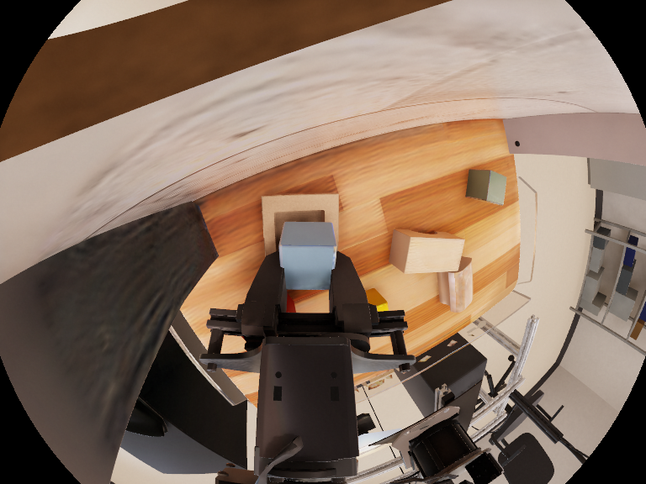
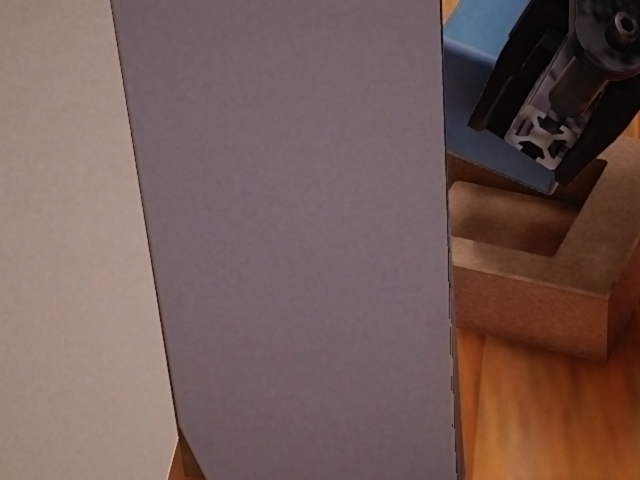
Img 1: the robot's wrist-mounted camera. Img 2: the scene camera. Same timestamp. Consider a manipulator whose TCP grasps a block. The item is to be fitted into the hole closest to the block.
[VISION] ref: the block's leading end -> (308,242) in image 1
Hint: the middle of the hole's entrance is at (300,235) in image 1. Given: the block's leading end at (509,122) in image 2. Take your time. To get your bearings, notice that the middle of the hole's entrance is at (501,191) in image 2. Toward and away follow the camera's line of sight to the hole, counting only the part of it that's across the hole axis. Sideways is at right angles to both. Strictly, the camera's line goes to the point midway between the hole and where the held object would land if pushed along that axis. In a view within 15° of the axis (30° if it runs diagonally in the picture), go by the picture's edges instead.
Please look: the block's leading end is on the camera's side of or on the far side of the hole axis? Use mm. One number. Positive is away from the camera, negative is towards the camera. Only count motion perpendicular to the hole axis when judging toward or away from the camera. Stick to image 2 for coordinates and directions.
3
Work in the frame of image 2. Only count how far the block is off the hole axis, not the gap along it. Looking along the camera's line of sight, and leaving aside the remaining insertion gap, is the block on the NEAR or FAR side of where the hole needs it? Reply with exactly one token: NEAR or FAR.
FAR
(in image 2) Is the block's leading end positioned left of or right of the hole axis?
Right
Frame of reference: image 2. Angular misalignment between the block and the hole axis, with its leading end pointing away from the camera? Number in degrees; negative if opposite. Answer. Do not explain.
14
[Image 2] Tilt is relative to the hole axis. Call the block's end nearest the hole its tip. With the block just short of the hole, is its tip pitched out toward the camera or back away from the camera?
Back away from the camera
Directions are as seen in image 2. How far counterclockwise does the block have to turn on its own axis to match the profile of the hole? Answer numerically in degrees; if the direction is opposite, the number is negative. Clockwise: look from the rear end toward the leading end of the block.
1
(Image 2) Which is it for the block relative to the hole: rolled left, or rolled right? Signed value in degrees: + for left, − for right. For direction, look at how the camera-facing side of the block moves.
1
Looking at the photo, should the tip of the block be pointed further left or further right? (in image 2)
It should be pointed further right.
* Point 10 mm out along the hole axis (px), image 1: (302,239)
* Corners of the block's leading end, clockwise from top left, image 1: (284,221), (332,221), (329,261), (285,261)
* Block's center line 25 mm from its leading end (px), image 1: (307,265)
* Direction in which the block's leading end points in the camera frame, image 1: [-0.05, -0.50, 0.87]
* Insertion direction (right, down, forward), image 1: [-0.21, -0.26, 0.94]
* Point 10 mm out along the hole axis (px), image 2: (500,151)
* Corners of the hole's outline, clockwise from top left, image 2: (454,130), (609,160), (553,258), (389,222)
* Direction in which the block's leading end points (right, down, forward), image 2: [-0.09, 0.62, 0.78]
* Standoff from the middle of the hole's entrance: 15 mm
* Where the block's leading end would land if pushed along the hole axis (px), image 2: (510,183)
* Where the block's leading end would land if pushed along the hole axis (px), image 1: (304,236)
